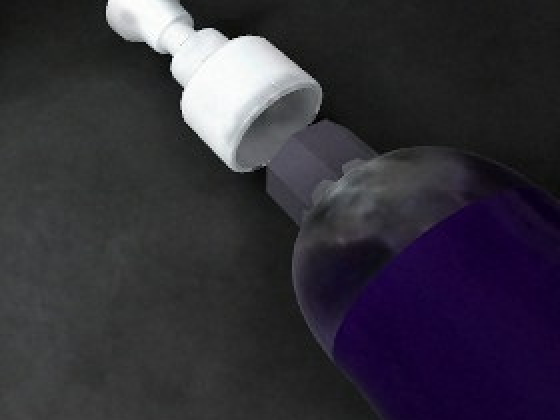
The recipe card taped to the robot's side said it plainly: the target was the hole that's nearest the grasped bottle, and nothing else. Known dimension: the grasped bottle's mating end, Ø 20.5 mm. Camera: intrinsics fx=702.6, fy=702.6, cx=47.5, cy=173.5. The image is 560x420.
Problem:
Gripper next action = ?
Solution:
Tilt the grasped bottle's tail end 13 deg farther from the camera, pivoting on its leading end. Move the grasped bottle 1.8 mm closer to the camera. Then guide it straight in.
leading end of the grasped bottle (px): [306, 160]
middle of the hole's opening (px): [276, 129]
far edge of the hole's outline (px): [291, 143]
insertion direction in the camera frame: [-0.50, -0.67, 0.55]
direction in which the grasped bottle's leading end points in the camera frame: [-0.36, -0.60, 0.71]
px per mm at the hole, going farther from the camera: 1.8
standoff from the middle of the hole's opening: 9.6 mm
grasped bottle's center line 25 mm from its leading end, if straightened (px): [393, 241]
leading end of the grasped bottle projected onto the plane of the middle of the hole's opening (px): [277, 133]
